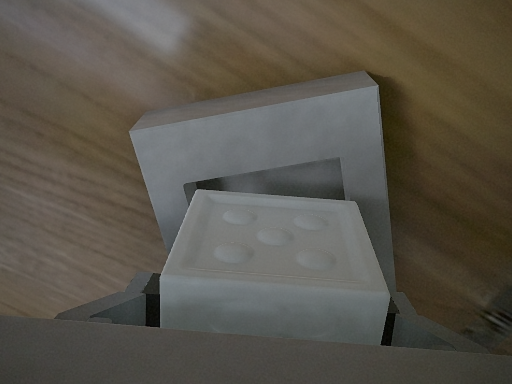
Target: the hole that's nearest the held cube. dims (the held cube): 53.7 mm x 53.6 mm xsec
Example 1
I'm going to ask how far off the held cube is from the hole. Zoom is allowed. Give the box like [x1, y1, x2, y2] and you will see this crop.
[90, 84, 390, 384]
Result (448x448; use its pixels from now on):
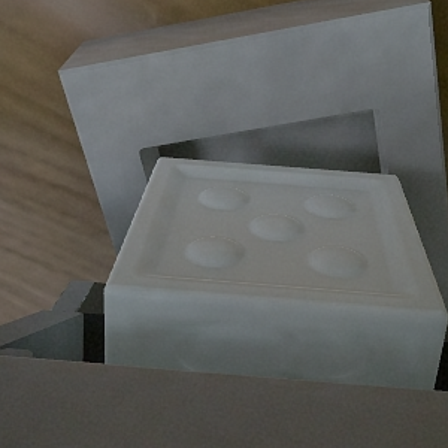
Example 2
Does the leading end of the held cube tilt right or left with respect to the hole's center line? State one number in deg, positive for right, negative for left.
1
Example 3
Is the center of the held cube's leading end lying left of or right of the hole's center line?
left
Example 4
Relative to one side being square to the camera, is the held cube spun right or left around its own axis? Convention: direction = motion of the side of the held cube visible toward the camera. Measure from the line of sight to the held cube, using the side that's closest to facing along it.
right
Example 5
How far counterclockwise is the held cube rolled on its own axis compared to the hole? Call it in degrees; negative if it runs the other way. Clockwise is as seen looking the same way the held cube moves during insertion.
-15
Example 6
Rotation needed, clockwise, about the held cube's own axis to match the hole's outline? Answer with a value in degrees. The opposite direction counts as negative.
-15
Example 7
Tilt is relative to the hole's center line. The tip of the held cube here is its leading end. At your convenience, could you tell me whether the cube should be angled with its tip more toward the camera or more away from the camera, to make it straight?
Toward
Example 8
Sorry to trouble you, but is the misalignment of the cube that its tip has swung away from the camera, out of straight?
Yes
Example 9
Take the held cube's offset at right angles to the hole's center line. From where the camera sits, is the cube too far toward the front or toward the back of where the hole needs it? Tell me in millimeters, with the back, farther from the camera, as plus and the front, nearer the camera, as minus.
+3.1 mm
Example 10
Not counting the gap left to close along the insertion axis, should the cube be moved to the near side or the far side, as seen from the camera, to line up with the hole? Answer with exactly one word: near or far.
near
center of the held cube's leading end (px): [268, 268]
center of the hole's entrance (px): [278, 233]
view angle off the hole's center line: 31°
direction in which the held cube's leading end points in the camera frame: [0.04, -0.39, 0.92]
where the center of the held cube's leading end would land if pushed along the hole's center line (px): [268, 244]
